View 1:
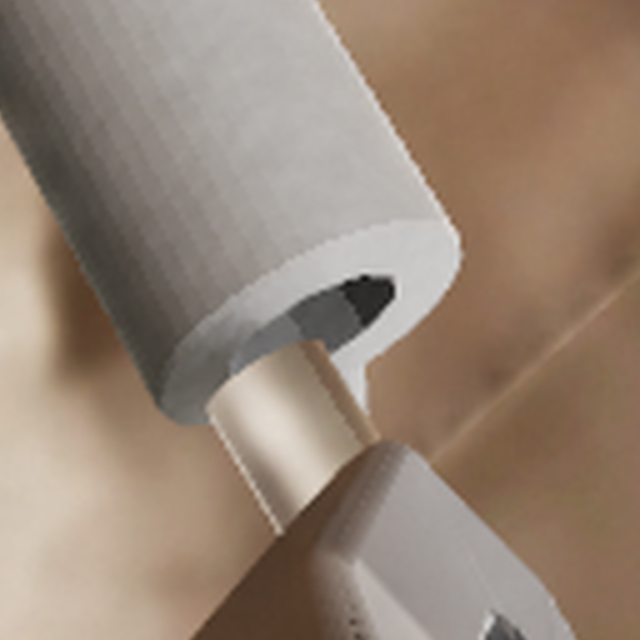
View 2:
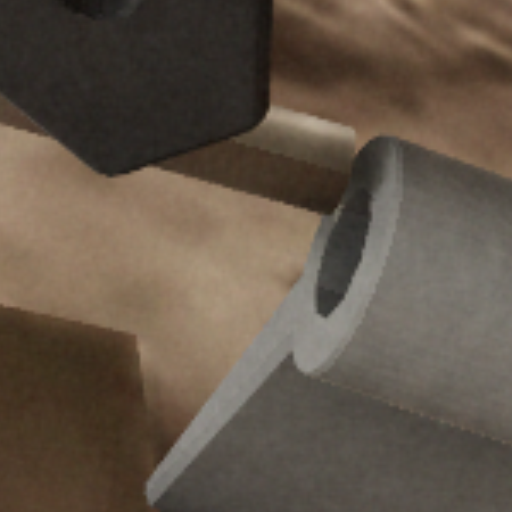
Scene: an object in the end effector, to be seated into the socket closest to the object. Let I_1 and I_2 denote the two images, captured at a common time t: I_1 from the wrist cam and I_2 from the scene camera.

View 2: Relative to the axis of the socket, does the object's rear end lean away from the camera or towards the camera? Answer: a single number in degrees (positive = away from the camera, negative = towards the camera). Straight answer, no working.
1
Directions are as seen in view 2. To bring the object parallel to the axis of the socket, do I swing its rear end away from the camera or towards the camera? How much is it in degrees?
1° towards
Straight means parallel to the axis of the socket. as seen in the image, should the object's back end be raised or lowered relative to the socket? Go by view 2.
it should be raised.
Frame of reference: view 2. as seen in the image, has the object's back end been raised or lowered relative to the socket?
it's been lowered.
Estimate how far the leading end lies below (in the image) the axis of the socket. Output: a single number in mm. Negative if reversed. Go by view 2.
-6.2
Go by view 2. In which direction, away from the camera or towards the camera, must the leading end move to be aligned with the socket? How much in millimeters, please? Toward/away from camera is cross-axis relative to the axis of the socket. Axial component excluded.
0.9 mm away
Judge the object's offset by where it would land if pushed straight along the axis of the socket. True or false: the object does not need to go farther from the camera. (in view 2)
False
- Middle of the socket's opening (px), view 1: [313, 330]
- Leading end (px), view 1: [264, 377]
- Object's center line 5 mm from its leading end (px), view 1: [307, 448]
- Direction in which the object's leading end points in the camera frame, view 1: [-0.51, -0.79, 0.34]
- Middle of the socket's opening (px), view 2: [342, 252]
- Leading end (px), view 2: [339, 171]
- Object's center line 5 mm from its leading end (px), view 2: [282, 155]
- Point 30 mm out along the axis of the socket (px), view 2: [1, 132]
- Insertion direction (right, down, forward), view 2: [0.91, 0.34, 0.24]
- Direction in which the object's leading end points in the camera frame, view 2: [0.93, 0.28, 0.22]
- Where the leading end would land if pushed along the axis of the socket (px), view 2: [370, 182]
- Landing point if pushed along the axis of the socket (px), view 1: [242, 338]
